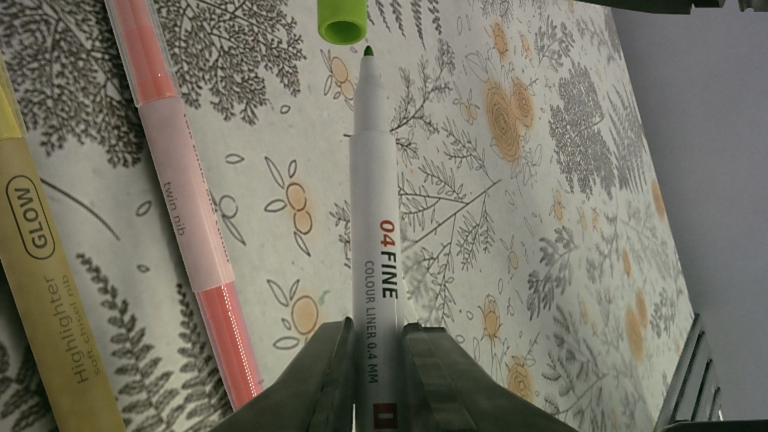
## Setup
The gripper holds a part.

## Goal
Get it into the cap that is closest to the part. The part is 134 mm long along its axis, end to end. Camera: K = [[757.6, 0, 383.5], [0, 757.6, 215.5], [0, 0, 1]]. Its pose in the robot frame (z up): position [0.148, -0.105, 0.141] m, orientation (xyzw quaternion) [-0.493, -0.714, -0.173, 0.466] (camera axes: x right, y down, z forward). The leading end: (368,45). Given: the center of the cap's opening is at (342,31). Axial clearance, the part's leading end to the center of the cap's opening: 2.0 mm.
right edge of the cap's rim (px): (361,31)
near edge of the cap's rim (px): (342,20)
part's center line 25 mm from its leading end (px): (371,146)
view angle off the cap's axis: 57 degrees
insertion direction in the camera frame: [-0.03, -0.94, 0.34]
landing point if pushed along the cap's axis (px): (368,37)
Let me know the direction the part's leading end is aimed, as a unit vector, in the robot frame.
[-0.98, -0.22, 0.00]
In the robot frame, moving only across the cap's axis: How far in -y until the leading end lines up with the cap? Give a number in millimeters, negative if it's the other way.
+5.3
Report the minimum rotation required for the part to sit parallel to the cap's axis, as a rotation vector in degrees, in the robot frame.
[0, 0, 0]
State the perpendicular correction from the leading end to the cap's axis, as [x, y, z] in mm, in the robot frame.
[1.1, -5.3, -3.2]
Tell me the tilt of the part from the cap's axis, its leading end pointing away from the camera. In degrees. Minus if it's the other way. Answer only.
0
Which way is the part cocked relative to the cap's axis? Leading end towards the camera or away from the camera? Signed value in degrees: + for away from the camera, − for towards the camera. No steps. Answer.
0
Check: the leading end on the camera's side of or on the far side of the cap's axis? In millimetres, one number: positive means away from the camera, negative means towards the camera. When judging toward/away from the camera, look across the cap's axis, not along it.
+2.6
